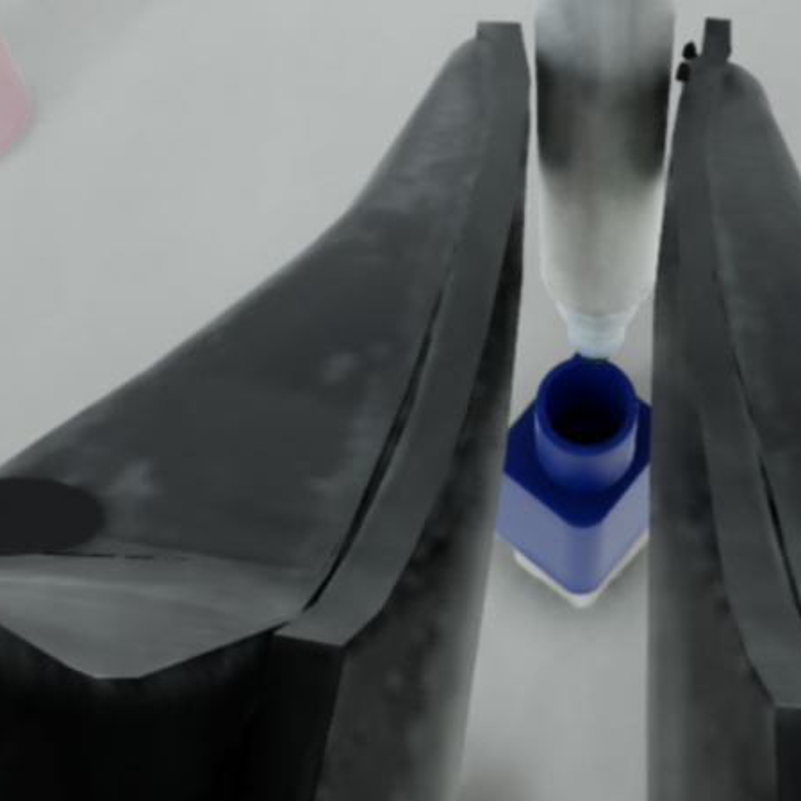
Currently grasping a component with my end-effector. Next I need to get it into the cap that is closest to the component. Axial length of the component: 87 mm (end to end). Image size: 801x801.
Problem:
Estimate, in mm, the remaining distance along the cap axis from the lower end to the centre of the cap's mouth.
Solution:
4.6 mm
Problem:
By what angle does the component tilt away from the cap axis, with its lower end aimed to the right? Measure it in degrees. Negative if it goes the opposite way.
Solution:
+0.3
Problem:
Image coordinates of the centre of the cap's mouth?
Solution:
(586, 403)
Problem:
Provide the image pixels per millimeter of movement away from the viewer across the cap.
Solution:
11.0
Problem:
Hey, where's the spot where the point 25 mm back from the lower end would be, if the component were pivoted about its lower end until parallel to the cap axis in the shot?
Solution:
(600, 228)
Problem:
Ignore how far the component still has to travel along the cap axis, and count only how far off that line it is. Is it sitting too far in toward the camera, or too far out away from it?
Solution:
Too far out away from it
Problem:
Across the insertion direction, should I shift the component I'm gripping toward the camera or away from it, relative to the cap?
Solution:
I should shift it toward the camera.
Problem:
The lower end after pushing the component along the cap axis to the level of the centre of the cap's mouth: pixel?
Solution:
(595, 371)
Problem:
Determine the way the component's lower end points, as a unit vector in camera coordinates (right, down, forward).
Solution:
[-0.01, 0.60, 0.80]
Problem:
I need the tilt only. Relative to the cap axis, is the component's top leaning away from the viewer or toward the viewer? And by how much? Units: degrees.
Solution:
3.8° away
